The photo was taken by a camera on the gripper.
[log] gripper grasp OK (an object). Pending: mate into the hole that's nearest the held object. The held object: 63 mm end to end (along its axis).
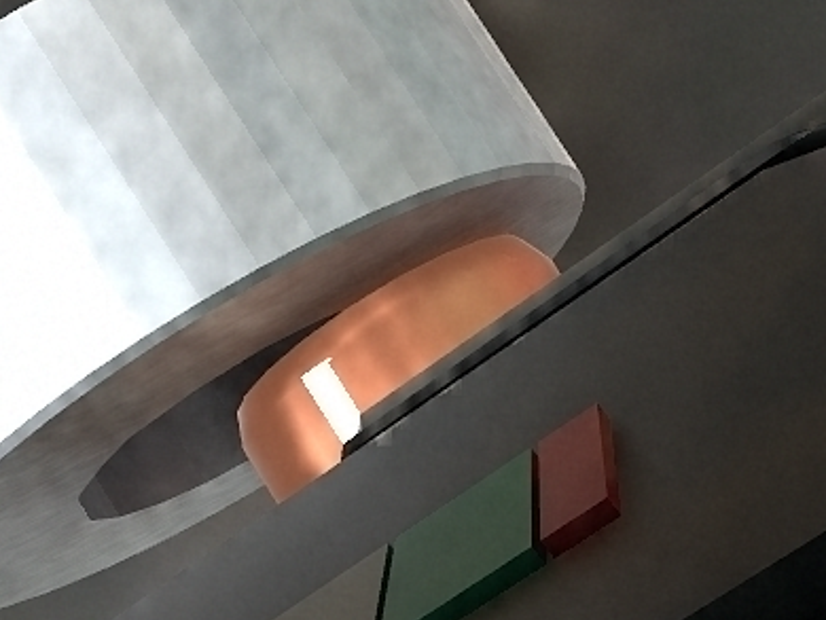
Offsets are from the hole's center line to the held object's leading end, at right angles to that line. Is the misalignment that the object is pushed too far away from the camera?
No
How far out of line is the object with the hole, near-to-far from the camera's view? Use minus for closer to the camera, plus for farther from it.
-5 mm
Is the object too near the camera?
Yes
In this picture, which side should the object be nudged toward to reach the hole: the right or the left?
It should be nudged toward the left.
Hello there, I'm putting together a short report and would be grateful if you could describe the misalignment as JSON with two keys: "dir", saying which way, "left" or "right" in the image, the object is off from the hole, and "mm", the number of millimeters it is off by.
{"dir": "right", "mm": 11}
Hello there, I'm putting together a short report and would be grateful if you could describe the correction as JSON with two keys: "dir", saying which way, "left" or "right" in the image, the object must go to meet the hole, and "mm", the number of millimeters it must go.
{"dir": "left", "mm": 11}
